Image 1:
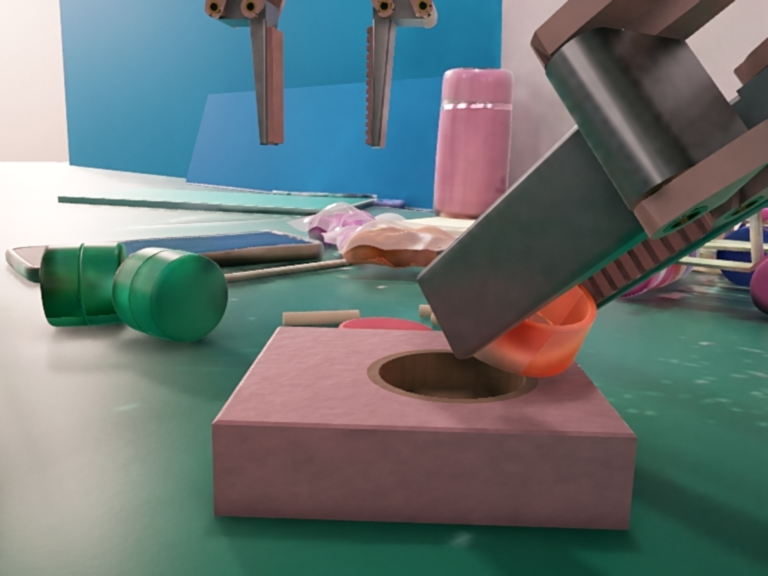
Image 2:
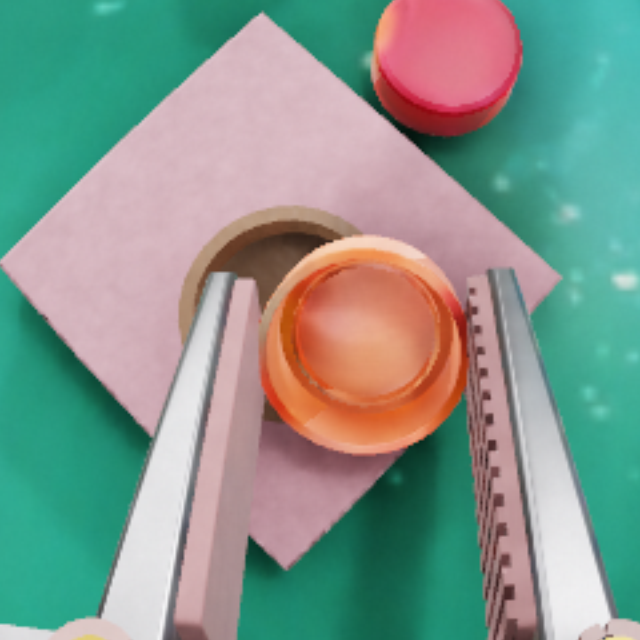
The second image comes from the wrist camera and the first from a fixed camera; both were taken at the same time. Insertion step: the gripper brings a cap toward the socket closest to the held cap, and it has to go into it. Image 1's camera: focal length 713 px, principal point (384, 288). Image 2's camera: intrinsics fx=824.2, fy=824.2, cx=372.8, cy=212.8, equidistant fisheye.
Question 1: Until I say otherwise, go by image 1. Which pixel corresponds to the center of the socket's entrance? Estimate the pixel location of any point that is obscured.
(451, 373)
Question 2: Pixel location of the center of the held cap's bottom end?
(506, 337)
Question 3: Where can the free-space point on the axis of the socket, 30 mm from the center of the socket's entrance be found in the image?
(456, 243)
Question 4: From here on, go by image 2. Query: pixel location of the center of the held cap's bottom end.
(366, 330)
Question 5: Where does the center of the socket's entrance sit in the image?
(286, 311)
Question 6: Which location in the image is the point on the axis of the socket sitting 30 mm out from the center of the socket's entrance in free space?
(268, 278)
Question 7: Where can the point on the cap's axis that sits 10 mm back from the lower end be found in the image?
(366, 345)
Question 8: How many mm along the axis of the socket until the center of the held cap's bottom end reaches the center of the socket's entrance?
7.1 mm
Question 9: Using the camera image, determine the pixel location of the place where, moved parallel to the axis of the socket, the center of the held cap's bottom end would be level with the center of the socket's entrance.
(366, 335)
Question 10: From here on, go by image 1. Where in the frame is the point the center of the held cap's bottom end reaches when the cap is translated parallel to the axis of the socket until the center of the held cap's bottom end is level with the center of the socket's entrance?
(504, 366)
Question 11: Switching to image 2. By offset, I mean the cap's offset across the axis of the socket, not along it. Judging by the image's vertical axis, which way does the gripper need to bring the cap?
Up
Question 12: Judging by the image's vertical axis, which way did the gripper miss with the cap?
Down
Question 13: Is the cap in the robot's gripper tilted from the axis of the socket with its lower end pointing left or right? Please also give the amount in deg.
1° right
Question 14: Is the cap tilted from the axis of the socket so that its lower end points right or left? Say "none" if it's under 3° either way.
none
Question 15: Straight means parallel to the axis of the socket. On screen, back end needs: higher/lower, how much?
Higher, 21°
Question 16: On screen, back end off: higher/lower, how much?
Lower, 21°
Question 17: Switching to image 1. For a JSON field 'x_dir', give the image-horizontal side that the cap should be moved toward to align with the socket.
left
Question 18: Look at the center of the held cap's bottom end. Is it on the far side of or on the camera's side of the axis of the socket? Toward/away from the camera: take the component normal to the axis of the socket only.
far side
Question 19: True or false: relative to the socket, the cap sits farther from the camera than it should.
True
